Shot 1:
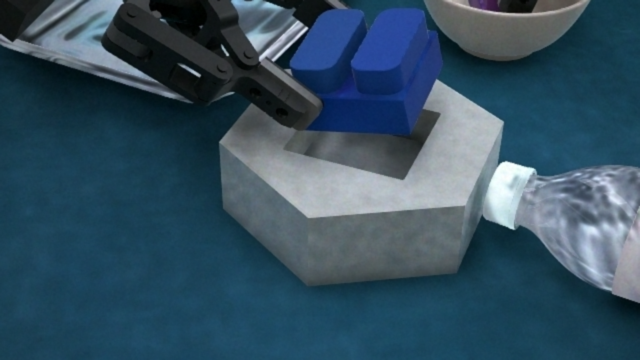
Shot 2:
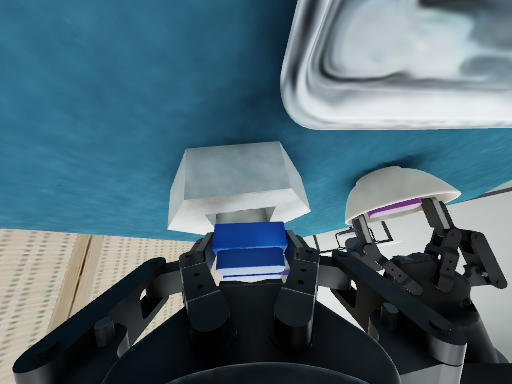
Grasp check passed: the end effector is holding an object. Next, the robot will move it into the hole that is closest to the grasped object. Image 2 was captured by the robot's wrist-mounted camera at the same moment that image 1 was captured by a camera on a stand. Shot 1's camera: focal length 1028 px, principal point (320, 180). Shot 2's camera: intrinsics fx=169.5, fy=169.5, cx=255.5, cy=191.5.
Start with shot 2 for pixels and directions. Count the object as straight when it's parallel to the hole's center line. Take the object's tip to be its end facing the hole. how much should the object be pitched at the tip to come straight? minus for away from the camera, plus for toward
+12°

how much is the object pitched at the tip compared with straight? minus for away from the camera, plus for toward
-12°

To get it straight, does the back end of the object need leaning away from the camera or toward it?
Away from the camera

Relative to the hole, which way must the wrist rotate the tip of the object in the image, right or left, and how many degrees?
Left, 6 degrees

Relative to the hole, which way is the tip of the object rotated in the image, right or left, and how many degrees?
Right, 6 degrees

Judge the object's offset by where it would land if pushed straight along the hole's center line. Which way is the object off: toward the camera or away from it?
Away from the camera, 0.9 mm.

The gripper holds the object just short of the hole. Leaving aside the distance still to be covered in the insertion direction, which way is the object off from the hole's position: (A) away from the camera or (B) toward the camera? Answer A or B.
A

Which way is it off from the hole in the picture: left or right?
Right
